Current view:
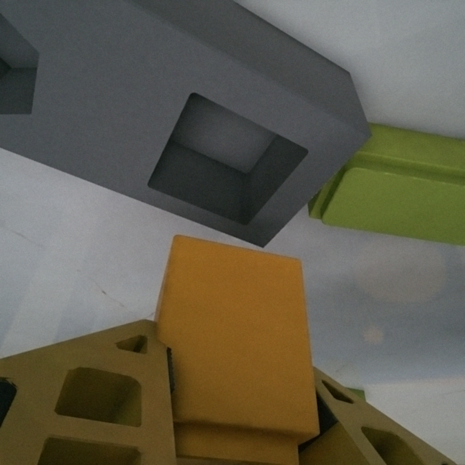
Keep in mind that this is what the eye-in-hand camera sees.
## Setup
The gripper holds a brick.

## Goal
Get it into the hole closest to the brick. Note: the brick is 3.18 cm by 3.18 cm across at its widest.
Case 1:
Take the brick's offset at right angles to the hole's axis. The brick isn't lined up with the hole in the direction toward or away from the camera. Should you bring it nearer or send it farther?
Nearer
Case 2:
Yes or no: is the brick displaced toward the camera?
No
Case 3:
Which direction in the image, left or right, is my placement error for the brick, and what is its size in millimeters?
Right, 2.5 mm
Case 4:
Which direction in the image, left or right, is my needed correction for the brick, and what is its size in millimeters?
Left, 2.5 mm
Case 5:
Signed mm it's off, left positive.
-2.5 mm
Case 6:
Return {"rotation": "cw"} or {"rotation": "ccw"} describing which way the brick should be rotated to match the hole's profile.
{"rotation": "cw"}
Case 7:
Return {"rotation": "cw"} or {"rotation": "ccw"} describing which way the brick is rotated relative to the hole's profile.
{"rotation": "ccw"}
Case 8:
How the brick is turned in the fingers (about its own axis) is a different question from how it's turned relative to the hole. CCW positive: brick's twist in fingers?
+13°
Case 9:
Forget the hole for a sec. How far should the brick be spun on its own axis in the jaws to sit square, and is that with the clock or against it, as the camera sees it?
13 degrees with the clock
